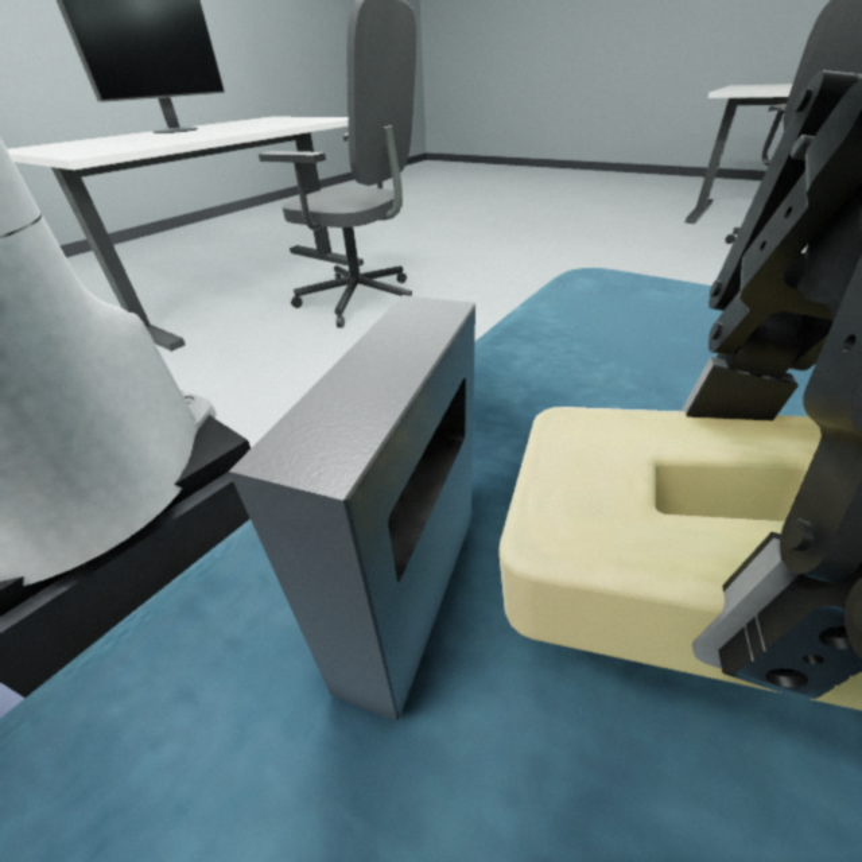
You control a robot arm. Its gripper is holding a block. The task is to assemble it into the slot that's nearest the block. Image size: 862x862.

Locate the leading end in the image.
(520, 504)
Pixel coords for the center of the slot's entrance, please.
(435, 468)
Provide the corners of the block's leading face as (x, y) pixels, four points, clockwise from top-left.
(535, 410), (536, 473), (502, 620), (494, 552)
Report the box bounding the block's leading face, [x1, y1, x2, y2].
[494, 410, 536, 620]
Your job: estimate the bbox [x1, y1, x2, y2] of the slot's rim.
[387, 374, 465, 585]
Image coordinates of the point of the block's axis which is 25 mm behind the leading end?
(605, 515)
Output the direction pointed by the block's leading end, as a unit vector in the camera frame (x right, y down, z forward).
[-0.93, -0.08, 0.35]
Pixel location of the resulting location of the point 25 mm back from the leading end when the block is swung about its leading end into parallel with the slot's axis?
(603, 523)
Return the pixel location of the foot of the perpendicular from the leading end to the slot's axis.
(524, 487)
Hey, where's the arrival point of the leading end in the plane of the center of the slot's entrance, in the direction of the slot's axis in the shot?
(431, 483)
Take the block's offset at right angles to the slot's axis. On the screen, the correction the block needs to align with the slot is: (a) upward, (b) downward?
(a) upward
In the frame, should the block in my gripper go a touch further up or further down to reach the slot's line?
up
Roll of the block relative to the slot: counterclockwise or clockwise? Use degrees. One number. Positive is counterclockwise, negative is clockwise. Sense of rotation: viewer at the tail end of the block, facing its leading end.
-1.2
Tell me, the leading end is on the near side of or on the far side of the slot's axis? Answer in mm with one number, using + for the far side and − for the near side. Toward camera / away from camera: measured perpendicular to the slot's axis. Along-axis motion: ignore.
-1.5
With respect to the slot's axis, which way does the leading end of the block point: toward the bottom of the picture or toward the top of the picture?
Down
